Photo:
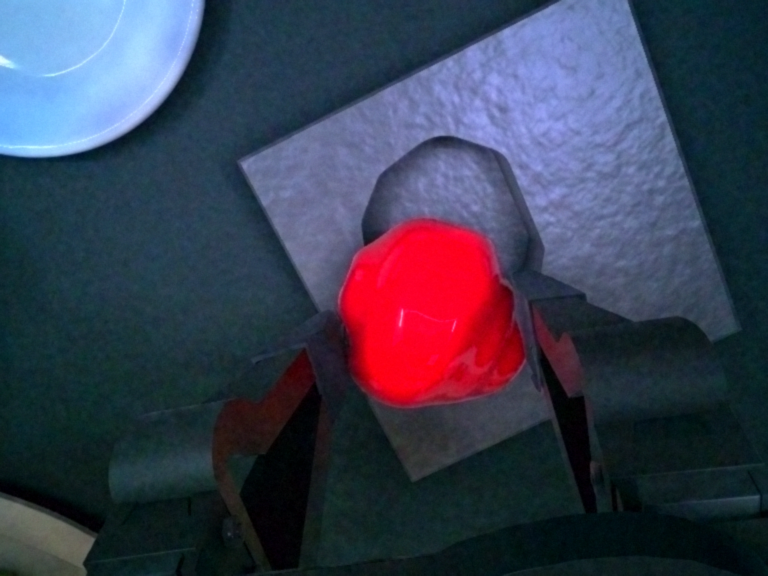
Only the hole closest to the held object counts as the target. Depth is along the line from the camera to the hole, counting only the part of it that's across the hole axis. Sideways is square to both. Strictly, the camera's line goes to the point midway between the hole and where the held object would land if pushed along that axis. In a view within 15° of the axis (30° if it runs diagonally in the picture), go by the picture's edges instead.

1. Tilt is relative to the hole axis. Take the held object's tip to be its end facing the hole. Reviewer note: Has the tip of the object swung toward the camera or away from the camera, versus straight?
The tip has swung 5° toward the camera.
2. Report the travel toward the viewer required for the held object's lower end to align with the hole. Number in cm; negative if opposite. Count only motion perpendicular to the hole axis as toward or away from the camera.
1.16
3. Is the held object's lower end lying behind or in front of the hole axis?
Behind
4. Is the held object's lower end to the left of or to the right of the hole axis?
Left
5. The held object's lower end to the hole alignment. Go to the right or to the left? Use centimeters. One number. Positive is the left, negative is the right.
-1.54
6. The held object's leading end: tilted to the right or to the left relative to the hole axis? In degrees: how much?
Right, 13°
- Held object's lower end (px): (434, 312)
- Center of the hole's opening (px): (453, 237)
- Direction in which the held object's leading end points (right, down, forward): [0.07, -0.46, 0.89]
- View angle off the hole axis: 16°
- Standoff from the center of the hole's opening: 1.40 cm
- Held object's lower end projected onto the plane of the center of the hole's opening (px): (427, 297)
